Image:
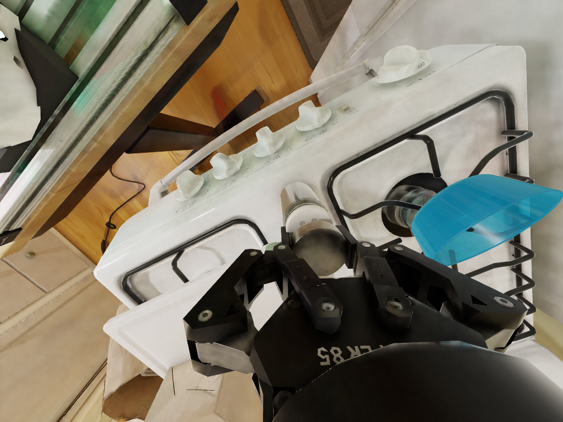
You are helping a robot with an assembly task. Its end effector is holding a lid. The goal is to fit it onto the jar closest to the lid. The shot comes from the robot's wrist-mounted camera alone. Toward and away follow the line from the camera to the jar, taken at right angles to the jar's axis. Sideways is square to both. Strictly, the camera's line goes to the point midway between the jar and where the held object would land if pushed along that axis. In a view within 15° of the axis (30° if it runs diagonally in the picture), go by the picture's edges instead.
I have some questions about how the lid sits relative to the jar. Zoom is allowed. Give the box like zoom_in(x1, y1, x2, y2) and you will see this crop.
zoom_in(250, 190, 370, 310)
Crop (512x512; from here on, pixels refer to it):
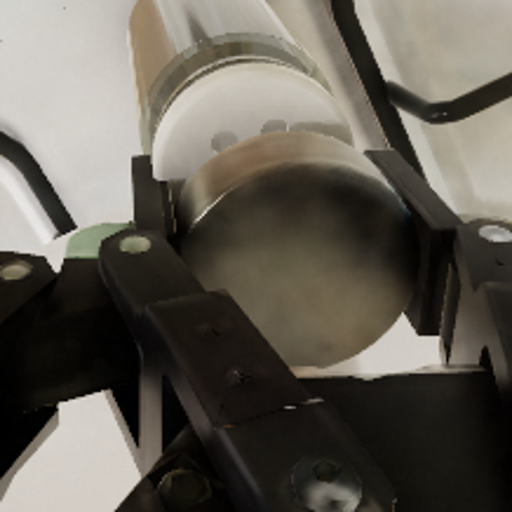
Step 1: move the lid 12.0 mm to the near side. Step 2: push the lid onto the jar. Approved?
Yes. It's already straight, so go ahead.
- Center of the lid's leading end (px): (281, 233)
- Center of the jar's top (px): (255, 168)
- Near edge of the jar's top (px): (219, 80)
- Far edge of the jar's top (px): (289, 249)
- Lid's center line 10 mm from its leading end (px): (293, 262)
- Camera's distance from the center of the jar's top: 15.4 cm
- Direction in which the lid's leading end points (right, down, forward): [-0.05, -0.35, 0.94]
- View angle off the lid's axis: 33.4°
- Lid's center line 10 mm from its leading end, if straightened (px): (293, 262)
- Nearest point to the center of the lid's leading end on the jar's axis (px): (261, 181)
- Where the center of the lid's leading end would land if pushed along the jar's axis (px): (275, 218)
